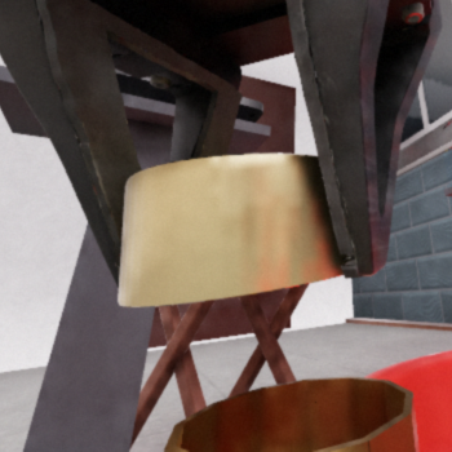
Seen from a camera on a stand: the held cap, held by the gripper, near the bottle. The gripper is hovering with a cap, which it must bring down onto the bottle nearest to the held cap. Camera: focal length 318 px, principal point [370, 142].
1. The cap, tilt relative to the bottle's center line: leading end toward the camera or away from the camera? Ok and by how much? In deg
7° away

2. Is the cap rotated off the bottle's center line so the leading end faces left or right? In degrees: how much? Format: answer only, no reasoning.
4° right

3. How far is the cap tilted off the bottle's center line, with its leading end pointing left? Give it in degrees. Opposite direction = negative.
-4

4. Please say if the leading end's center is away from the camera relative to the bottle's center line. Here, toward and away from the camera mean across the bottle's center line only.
yes

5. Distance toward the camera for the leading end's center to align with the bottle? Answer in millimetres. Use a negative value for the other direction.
5.3
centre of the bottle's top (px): [299, 406]
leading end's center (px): [256, 280]
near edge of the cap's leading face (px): [247, 296]
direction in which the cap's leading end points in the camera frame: [0.12, 0.95, -0.28]
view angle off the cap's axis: 85°
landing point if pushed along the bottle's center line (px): [248, 407]
